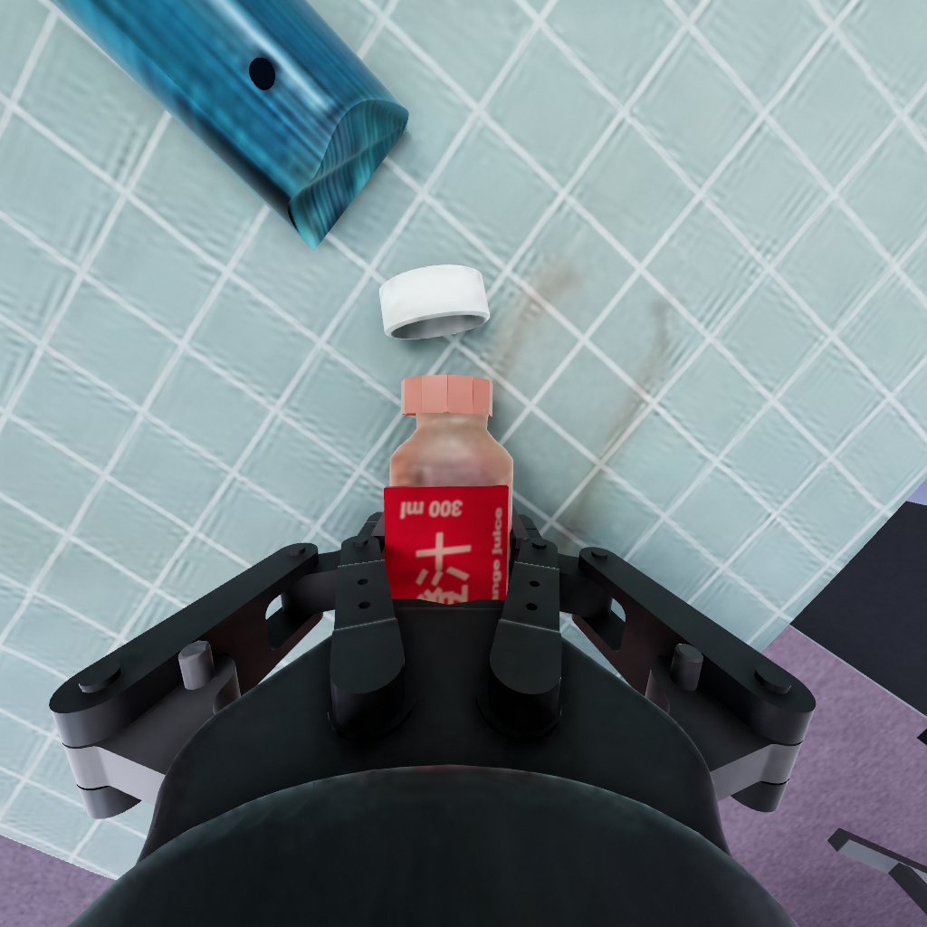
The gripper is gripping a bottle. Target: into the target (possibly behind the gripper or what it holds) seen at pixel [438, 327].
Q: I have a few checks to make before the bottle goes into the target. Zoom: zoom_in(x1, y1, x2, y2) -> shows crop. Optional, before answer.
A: zoom_in(250, 210, 740, 700)
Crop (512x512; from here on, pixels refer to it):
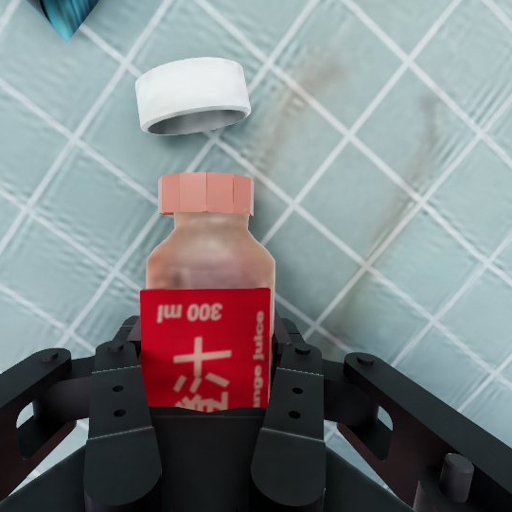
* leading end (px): (206, 180)
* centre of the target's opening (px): (196, 123)
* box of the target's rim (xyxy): [148, 109, 244, 134]
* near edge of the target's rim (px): (194, 111)
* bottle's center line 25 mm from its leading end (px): (205, 246)
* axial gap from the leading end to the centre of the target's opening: 21.8 mm
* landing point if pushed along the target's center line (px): (196, 120)
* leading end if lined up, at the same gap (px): (206, 180)
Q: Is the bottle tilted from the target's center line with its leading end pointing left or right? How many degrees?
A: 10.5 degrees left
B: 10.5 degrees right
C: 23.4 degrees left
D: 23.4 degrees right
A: B
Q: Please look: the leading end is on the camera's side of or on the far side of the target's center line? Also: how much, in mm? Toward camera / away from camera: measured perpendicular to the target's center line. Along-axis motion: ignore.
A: 5.0 mm to the camera's side
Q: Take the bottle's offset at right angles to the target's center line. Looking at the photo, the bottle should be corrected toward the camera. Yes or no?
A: No
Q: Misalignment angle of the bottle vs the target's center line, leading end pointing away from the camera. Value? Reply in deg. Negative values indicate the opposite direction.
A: 6.5
